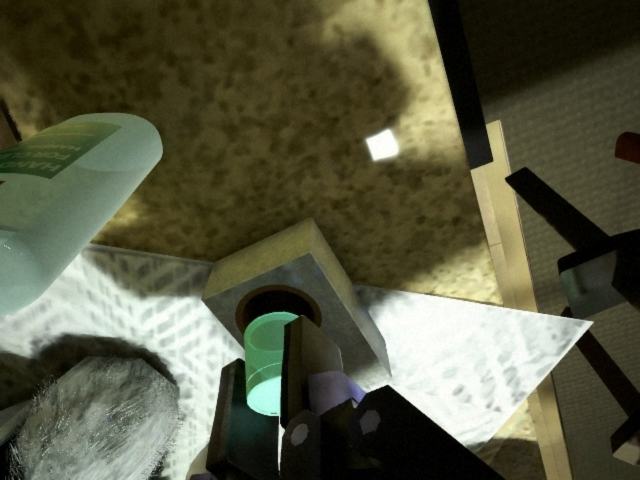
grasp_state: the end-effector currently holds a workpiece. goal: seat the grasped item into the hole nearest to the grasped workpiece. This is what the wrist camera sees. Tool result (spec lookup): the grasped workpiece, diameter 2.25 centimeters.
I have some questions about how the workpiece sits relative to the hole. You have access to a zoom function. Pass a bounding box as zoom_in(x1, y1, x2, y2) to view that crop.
zoom_in(190, 250, 340, 400)
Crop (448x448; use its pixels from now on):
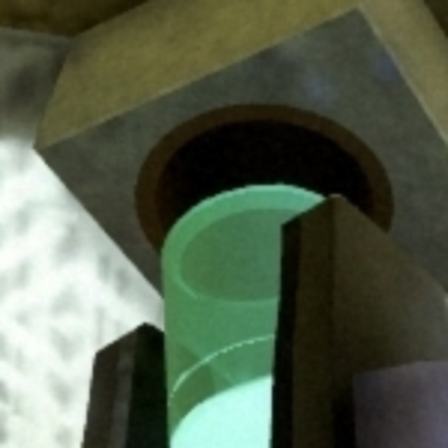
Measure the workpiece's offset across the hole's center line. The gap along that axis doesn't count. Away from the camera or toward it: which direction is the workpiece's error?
Toward the camera.
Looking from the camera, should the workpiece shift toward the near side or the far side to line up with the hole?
Far side
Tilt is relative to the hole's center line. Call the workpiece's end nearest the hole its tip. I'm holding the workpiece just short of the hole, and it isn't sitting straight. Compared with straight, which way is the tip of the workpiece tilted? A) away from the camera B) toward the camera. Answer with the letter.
B
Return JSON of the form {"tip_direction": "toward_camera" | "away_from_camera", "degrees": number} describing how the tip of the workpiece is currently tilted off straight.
{"tip_direction": "toward_camera", "degrees": 6}
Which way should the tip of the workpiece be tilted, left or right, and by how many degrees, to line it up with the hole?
Right, 11 degrees
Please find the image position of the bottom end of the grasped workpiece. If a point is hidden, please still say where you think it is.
(256, 246)
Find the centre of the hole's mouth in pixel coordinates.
(264, 206)
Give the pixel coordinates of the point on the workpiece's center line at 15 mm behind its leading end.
(269, 353)
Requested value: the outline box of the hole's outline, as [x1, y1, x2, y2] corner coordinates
[155, 120, 373, 285]
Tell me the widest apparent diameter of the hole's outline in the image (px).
218 px
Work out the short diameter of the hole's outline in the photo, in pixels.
164 px
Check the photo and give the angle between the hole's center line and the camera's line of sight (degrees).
42 deg
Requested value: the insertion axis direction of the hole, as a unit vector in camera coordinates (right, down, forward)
[-0.01, -0.52, 0.86]
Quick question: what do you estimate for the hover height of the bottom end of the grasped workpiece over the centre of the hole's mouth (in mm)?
11.3 mm
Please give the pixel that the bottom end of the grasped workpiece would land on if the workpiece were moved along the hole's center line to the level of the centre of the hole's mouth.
(264, 184)
